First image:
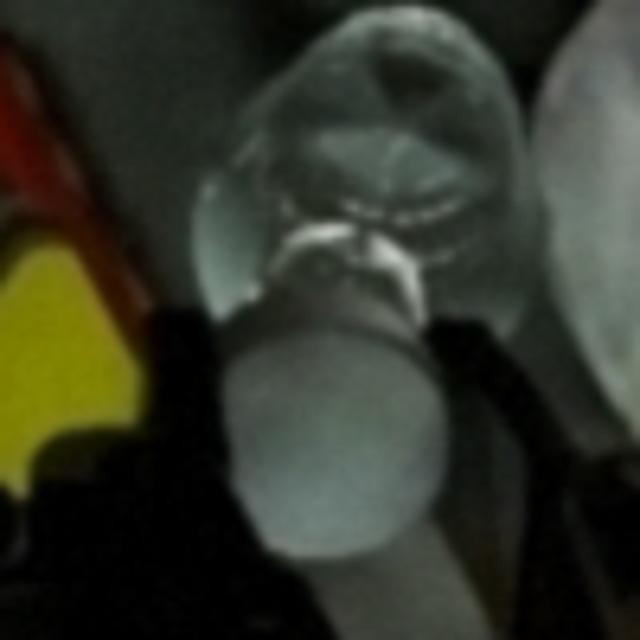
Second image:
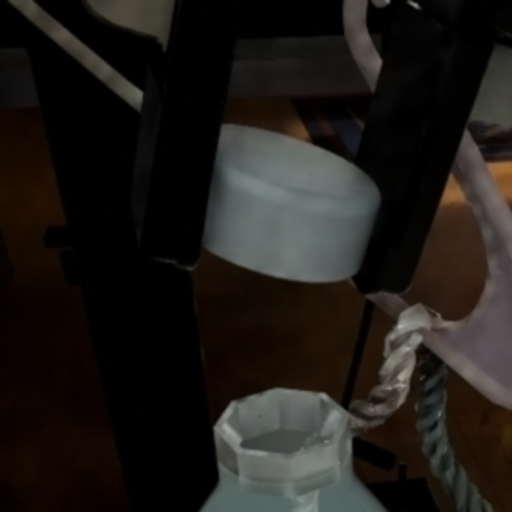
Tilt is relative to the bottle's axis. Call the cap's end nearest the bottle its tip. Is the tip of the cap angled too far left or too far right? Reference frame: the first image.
Too far left
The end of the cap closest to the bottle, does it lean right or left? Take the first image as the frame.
It leans left.
